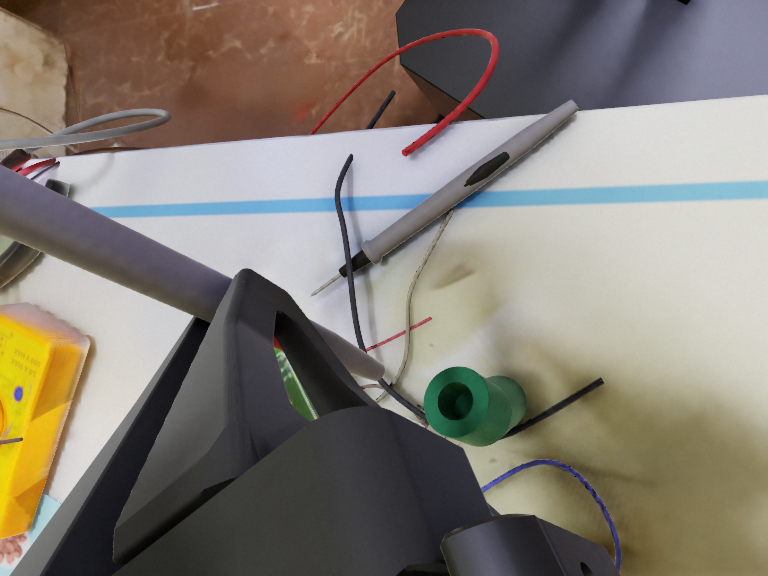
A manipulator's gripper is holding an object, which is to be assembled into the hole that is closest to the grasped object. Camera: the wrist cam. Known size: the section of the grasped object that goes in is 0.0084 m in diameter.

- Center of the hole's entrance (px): (455, 401)
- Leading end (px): (377, 371)
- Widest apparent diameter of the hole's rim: 38 px
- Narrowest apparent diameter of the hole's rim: 35 px
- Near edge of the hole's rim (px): (471, 408)
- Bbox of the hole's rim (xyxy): [437, 382, 472, 420]
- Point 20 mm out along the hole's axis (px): (431, 389)
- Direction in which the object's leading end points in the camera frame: [0.56, 0.37, 0.74]
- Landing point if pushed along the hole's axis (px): (440, 401)

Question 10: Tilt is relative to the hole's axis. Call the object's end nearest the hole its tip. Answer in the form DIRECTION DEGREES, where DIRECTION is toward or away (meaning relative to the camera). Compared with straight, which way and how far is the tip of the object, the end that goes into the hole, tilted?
toward 5

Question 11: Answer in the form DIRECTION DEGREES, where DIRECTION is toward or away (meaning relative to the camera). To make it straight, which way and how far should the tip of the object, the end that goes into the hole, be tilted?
away 5

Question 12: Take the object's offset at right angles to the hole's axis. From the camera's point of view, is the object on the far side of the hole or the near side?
The far side

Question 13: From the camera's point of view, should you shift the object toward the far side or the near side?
The near side
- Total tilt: 5°
